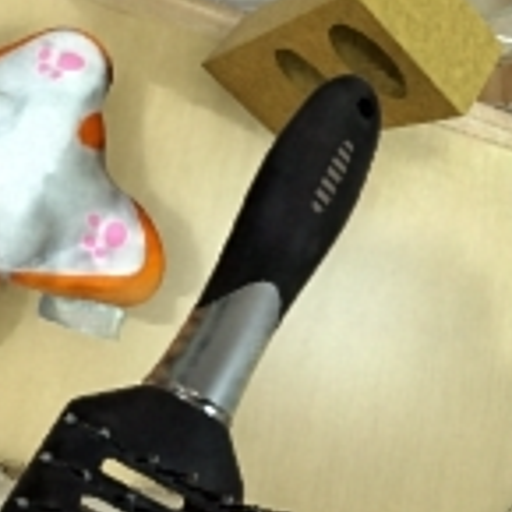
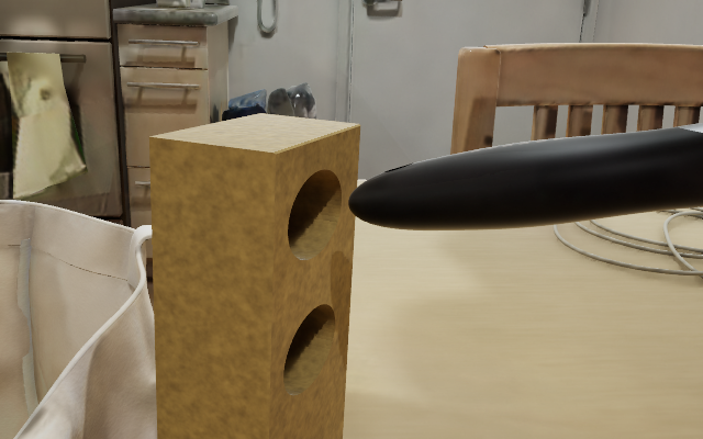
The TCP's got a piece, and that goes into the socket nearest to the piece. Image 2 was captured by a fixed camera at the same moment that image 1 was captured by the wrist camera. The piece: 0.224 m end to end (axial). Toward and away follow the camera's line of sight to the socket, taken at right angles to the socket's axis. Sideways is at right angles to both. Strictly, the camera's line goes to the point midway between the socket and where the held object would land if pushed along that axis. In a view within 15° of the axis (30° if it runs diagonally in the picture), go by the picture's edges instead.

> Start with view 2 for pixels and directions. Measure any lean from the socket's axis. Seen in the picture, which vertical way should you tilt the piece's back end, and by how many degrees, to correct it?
Down, 14°

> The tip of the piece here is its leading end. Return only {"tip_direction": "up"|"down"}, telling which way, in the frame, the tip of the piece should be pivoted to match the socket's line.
{"tip_direction": "up"}

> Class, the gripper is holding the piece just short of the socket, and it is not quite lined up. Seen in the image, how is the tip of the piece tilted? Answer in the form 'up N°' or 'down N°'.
down 14°

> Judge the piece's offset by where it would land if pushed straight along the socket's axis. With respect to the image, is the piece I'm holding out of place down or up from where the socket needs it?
up

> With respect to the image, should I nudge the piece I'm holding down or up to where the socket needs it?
down

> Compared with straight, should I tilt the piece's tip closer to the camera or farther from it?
Closer to the camera.

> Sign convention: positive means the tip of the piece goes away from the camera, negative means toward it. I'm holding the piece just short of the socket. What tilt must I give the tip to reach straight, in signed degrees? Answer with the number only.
-4

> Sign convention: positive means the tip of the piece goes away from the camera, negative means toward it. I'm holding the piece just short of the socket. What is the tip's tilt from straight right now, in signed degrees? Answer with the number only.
4
